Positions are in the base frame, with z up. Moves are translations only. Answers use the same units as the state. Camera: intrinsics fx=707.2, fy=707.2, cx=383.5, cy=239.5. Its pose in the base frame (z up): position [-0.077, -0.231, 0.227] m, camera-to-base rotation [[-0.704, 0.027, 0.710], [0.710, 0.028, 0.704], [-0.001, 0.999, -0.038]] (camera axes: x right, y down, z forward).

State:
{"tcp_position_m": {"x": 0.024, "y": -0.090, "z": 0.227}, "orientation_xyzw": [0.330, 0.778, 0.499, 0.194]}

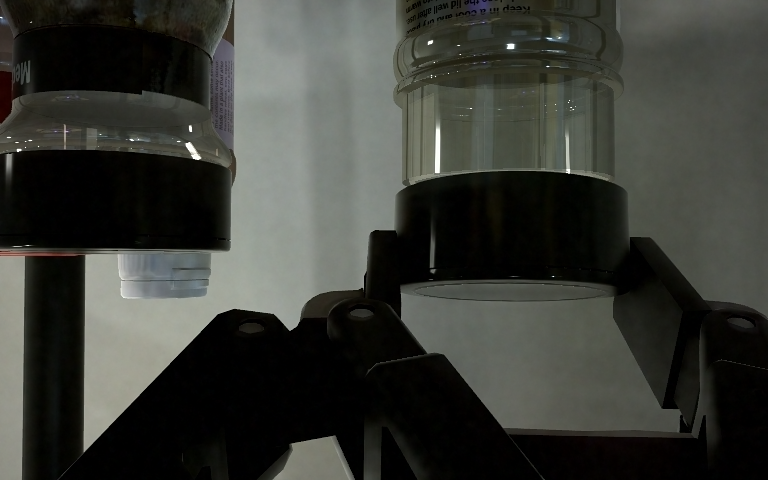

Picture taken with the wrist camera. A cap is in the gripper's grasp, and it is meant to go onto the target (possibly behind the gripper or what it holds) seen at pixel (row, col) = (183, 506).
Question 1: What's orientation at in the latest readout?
[0.330, 0.778, 0.499, 0.194]

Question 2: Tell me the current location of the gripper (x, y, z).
{"x": 0.024, "y": -0.090, "z": 0.227}

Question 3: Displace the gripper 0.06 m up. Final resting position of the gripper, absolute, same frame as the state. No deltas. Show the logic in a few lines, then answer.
Now at {"x": 0.024, "y": -0.090, "z": 0.227}
Move by {"x": 0.000, "y": 0.000, "z": 0.060}
x: 0.024 + 0.000 = 0.024
y: -0.090 + 0.000 = -0.090
z: 0.227 + 0.060 = 0.287
Answer: {"x": 0.024, "y": -0.090, "z": 0.287}
